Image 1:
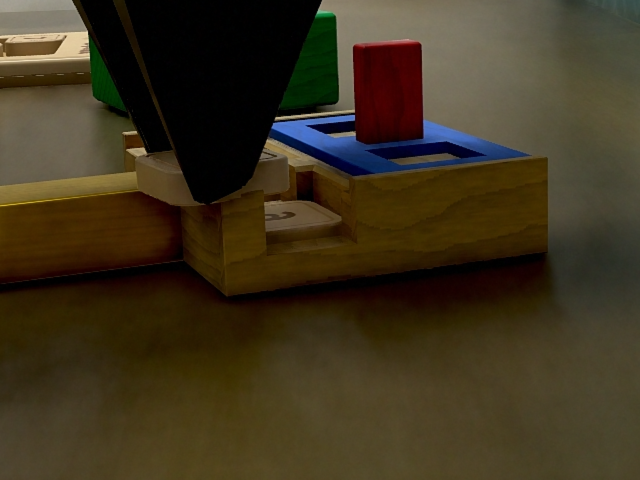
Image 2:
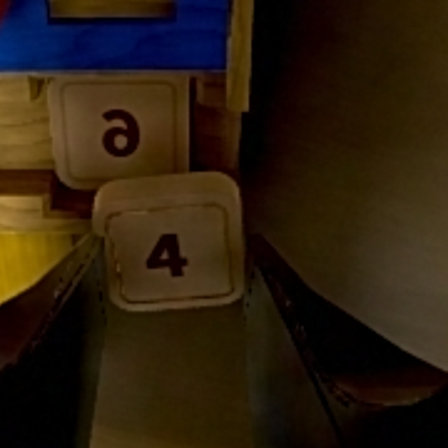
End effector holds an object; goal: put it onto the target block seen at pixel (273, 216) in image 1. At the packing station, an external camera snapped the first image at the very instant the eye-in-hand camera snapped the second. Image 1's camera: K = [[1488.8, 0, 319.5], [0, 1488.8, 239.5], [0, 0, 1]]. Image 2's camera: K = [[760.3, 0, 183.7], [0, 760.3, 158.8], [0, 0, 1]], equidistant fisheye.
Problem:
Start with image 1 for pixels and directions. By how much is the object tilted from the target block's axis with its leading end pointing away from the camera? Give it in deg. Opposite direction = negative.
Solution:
-1
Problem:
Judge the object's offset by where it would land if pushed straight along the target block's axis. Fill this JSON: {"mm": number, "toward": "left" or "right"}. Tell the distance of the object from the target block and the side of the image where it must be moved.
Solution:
{"mm": 13.3, "toward": "right"}
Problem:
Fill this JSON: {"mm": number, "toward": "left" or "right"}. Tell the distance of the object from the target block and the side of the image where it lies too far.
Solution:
{"mm": 13.3, "toward": "left"}
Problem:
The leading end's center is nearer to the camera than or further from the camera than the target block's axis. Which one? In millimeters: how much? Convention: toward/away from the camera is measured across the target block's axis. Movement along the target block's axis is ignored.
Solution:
15.1 mm nearer
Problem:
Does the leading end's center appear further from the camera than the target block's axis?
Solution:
No
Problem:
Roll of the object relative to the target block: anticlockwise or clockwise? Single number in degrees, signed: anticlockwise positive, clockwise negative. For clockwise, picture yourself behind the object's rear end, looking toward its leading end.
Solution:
+7
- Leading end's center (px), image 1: (212, 189)
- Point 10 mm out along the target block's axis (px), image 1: (271, 173)
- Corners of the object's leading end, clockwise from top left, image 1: (130, 188), (244, 172), (298, 191), (177, 209)
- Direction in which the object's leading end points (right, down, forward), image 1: [0.04, 0.97, 0.23]
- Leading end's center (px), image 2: (172, 232)
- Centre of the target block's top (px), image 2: (119, 132)
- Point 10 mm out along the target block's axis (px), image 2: (116, 158)
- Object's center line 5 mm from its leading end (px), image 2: (171, 248)
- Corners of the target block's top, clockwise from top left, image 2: (43, 69), (190, 67), (190, 192), (56, 192)
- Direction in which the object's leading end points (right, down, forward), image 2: [0.01, -0.52, 0.86]
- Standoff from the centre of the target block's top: 10.1 mm
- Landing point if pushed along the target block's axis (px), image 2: (172, 204)
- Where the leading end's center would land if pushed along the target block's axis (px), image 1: (215, 234)
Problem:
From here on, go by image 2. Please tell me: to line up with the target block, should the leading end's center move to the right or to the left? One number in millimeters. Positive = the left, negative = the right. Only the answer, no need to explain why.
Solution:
+11.9
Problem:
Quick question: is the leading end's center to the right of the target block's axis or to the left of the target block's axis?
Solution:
Right
